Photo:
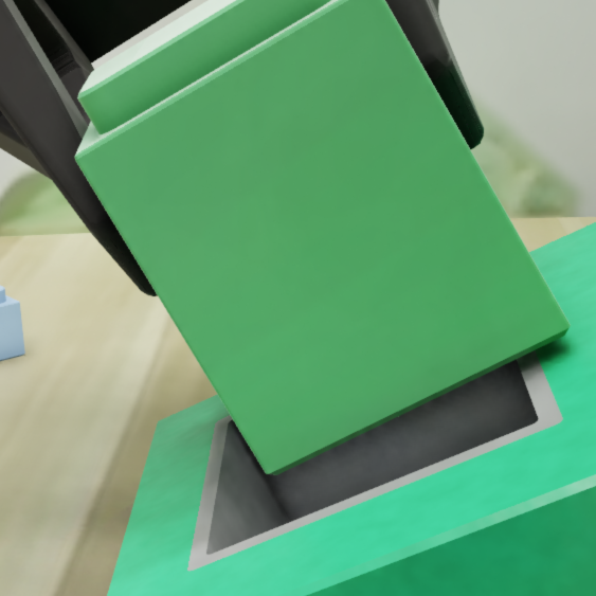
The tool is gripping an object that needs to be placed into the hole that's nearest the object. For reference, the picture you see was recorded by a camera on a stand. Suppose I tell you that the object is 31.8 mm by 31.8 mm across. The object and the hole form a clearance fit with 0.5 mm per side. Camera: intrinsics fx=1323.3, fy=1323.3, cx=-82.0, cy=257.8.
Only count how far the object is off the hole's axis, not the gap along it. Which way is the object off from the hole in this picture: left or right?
right
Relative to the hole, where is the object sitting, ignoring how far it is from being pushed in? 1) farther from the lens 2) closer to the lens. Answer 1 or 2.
1
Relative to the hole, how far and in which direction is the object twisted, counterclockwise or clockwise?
It's twisted 7° counterclockwise.
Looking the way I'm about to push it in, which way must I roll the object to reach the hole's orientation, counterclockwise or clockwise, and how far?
Clockwise, 7°.
